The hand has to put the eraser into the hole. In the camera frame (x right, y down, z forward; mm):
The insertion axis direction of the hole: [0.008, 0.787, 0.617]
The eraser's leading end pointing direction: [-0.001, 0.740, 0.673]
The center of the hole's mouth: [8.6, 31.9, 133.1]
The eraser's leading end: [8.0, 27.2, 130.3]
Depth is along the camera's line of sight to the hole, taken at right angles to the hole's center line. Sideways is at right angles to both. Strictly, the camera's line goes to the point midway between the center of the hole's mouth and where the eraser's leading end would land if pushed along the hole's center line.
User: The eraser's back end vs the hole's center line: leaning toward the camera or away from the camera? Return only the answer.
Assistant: toward
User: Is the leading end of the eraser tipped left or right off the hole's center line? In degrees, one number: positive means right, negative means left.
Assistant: -0.9
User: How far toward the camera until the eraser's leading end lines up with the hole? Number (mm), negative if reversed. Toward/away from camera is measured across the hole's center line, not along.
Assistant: 0.6
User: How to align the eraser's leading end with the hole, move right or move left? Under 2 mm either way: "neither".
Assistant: neither
